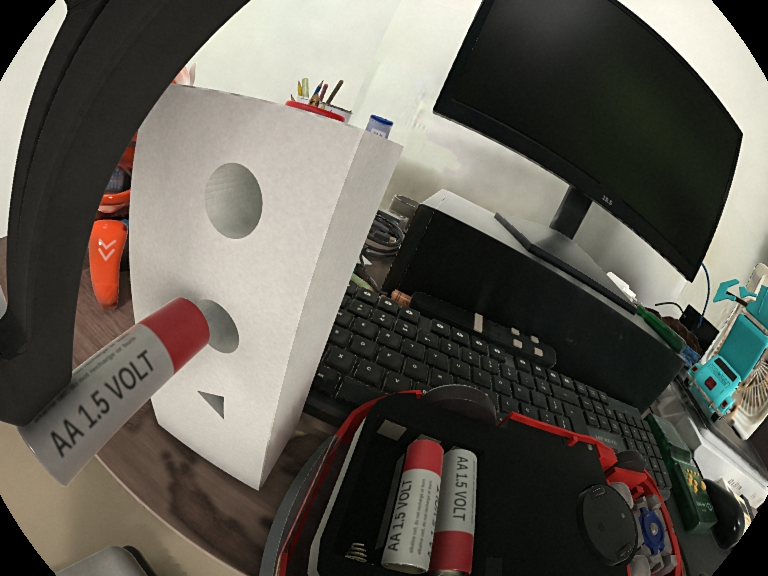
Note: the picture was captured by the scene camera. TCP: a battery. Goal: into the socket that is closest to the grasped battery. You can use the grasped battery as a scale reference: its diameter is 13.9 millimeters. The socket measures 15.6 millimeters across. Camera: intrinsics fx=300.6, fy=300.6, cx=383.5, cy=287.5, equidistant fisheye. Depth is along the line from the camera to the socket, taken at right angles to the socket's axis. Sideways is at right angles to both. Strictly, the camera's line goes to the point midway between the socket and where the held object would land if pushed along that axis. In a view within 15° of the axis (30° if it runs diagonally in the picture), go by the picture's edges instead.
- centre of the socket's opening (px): (215, 327)
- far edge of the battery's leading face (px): (183, 328)
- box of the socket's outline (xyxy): [193, 299, 239, 353]
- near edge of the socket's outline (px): (230, 316)
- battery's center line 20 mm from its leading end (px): (136, 364)
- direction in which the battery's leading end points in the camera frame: [0.19, -0.40, 0.90]
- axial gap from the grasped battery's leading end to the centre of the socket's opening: 3 mm
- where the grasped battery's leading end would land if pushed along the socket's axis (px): (202, 313)
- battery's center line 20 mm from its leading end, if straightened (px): (135, 363)
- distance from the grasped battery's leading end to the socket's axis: 5 mm
